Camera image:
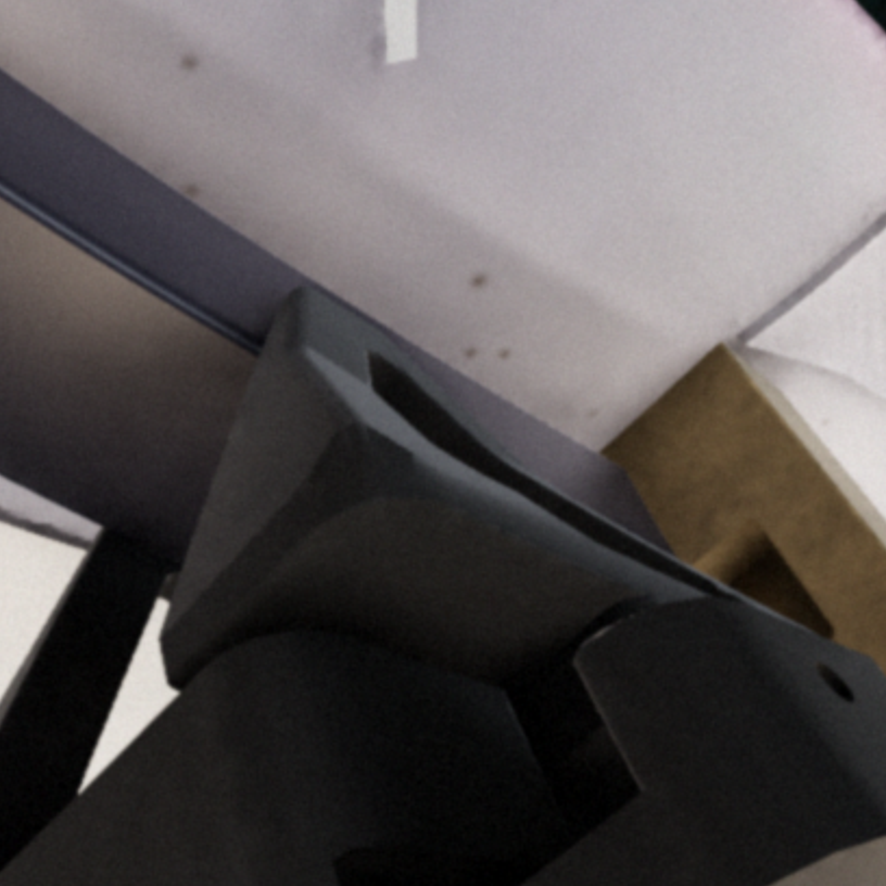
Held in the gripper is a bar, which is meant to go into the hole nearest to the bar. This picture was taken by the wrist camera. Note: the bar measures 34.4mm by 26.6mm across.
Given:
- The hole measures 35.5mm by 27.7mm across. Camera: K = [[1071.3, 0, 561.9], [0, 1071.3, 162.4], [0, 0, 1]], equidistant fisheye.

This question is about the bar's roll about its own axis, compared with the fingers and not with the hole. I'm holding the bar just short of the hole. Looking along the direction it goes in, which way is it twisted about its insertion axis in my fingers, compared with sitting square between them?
Clockwise
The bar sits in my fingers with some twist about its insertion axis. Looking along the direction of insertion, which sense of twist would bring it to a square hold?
Counterclockwise
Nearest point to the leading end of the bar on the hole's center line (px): (672, 623)
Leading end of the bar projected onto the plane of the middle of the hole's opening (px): (628, 601)
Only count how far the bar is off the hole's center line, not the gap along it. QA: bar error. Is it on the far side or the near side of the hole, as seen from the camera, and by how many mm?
Far side, 19 mm
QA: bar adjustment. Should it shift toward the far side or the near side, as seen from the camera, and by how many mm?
Near side, 19 mm
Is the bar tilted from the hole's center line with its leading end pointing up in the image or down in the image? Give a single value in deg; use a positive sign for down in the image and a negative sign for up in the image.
0.9
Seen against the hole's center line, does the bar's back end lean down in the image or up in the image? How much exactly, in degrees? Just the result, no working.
Up, 0.9 degrees
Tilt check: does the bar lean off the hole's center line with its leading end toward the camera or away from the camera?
Toward
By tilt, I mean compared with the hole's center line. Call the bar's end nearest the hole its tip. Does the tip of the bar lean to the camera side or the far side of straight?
It leans to the camera side, by 6.3°.
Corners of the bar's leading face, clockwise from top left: (494, 589), (626, 466), (690, 574), (540, 702)
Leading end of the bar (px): (584, 583)
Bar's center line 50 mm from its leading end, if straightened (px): (374, 490)
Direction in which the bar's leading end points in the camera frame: [0.65, 0.54, 0.53]
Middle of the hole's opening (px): (713, 638)
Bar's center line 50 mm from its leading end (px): (355, 475)
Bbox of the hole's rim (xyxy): [602, 514, 837, 764]
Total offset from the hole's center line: 19 mm
